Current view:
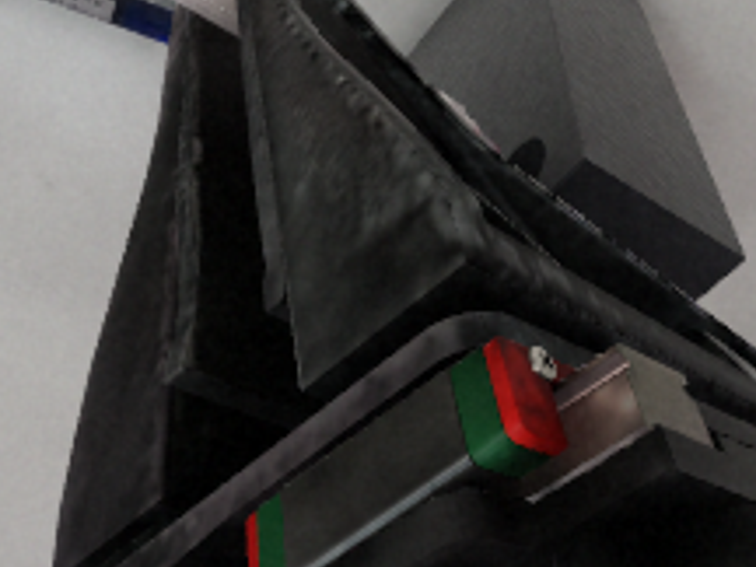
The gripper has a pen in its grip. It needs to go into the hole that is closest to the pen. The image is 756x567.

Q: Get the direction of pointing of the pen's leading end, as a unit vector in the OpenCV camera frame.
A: [0.69, 0.44, 0.57]

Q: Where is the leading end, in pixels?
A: (495, 158)

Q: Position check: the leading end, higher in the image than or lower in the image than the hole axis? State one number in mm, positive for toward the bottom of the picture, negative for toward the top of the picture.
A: -0.4

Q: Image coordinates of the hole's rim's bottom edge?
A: (496, 211)

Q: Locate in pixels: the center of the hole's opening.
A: (518, 174)

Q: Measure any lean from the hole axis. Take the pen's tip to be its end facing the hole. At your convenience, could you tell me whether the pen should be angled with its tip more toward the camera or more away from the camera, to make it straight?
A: Toward

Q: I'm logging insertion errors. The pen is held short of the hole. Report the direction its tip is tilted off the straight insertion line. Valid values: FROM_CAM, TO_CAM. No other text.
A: FROM_CAM

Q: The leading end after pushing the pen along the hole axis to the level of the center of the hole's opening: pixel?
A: (520, 173)

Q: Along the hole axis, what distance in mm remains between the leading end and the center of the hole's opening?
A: 5.8 mm
